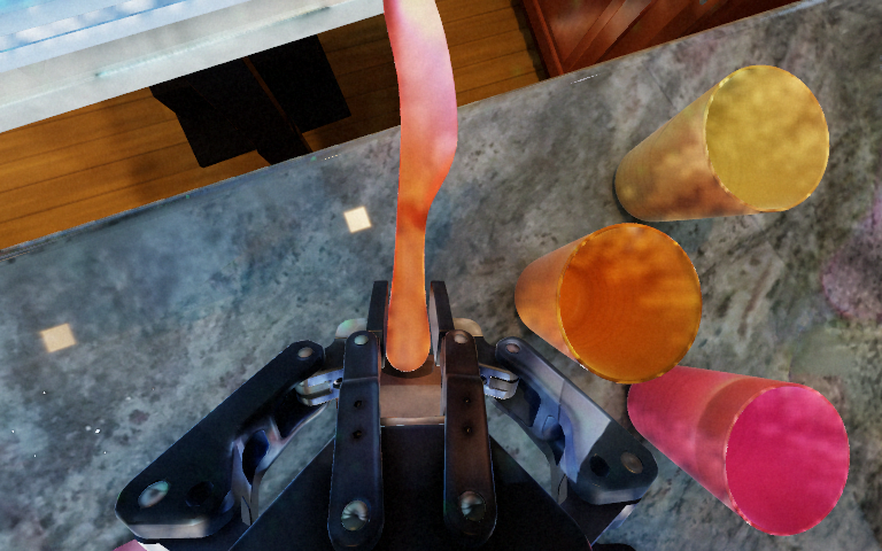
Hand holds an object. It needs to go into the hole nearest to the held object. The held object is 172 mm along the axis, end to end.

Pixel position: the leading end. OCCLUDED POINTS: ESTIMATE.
(406, 367)
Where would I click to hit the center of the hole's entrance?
(407, 369)
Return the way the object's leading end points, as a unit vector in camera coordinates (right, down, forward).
[-0.09, 0.88, 0.46]
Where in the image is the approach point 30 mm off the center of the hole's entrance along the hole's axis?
(410, 327)
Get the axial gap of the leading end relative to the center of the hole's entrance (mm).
1.0 mm
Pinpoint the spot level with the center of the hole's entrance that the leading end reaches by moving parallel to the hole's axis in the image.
(406, 368)
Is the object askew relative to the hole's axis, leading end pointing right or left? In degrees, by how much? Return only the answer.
Right, 1°
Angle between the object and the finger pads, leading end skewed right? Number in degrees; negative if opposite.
-1
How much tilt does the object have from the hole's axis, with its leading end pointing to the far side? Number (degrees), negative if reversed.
-3
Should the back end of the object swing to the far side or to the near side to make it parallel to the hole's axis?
Near side
